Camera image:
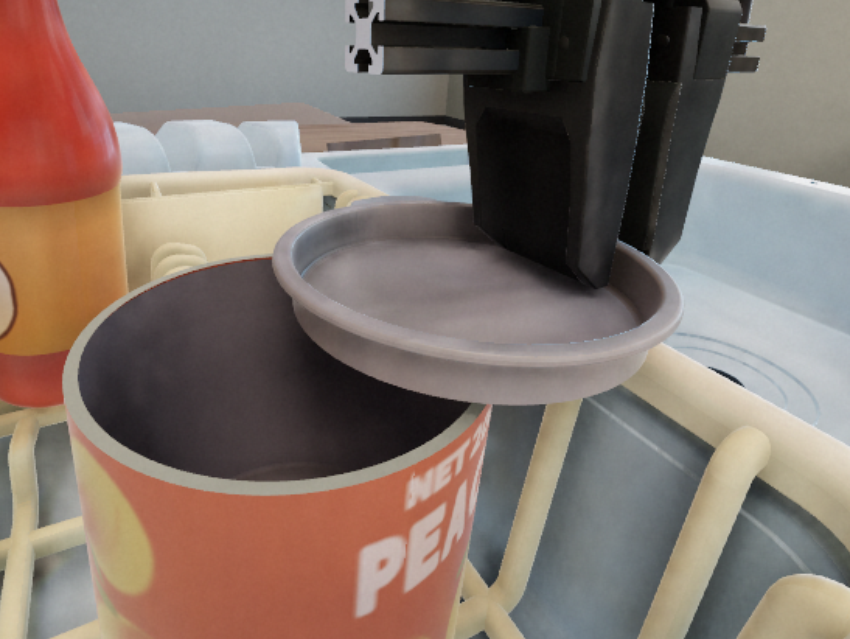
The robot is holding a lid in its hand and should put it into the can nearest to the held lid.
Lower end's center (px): [462, 298]
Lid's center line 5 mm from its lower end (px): [465, 271]
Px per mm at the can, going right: 6.3
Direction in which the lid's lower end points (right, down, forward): [-0.06, 0.96, 0.27]
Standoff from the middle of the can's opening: 2.4 mm
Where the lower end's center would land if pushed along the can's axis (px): [461, 310]
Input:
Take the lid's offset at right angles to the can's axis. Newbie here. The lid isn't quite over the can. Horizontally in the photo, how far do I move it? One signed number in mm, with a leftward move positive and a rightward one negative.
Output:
+27.6 mm
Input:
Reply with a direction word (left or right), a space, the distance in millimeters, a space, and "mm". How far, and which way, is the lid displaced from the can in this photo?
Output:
right 27.6 mm
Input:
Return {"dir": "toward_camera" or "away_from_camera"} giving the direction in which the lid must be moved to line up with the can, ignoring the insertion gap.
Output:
{"dir": "toward_camera"}
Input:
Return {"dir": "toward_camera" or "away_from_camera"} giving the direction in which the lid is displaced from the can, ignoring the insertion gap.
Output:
{"dir": "away_from_camera"}
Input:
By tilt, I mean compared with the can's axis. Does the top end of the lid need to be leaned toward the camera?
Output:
Yes
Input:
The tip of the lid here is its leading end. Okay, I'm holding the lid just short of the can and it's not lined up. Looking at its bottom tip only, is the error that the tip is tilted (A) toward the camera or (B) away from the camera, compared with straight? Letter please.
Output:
A
